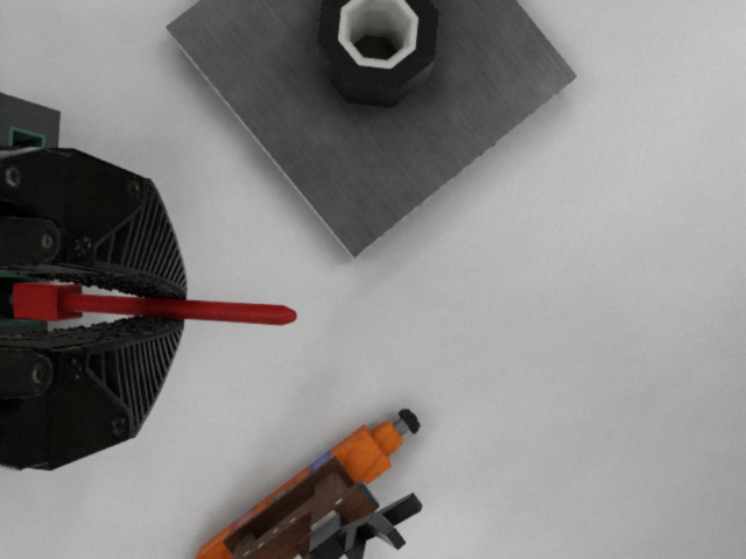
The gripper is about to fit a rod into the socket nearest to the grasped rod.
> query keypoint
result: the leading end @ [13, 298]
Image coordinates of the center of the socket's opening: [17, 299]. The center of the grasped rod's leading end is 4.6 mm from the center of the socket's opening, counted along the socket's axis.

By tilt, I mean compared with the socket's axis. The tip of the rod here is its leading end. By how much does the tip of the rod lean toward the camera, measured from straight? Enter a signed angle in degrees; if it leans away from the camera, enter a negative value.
5°
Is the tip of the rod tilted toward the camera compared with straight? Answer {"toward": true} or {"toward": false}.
{"toward": true}
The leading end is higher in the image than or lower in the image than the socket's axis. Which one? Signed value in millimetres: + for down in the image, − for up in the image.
-0.1
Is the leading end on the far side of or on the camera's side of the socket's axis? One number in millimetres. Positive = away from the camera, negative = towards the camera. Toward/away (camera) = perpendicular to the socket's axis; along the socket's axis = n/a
-4.7
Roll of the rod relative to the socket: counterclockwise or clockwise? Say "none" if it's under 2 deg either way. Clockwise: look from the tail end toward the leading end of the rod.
counterclockwise
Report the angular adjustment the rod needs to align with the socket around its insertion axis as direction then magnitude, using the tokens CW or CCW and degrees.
CW 5
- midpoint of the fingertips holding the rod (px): [167, 307]
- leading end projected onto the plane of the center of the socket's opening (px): [5, 298]
